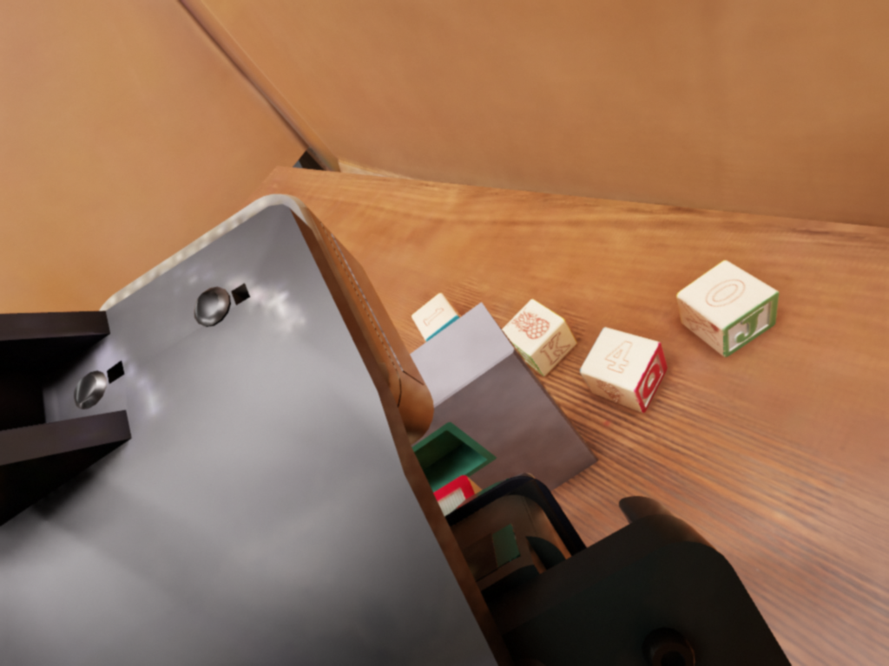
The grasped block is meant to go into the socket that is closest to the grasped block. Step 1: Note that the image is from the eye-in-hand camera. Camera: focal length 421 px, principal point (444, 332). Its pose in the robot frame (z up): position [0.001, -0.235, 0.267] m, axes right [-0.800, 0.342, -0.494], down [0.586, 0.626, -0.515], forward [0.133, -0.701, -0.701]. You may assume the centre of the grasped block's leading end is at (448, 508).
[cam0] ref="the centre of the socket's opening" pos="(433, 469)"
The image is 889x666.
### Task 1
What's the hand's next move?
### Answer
Tilt the grasped block's tail end 3 degrees away from the camera, pivoting on its leading end. Twist it 4 degrees counterclockwise, as seen from its tail end. Shift the grasped block 3 mm away from the camera. Then push it straight in.
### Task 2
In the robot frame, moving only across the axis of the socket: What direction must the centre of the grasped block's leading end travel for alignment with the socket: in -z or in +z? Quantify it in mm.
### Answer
-z, 2 mm
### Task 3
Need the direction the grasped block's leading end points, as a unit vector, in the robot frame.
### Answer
[0.01, -1.00, -0.05]
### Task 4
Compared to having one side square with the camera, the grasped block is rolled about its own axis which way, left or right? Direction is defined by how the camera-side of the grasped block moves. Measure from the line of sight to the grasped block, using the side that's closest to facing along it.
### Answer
left
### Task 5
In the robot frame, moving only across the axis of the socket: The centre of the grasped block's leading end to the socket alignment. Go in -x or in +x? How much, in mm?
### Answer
+x, 1 mm
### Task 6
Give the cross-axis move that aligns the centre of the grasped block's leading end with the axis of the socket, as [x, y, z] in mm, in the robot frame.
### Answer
[1.2, 0.0, -2.5]
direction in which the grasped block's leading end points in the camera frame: [-0.32, -0.59, 0.74]
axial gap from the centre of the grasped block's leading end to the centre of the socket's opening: 18 mm
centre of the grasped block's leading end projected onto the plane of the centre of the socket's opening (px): (432, 466)
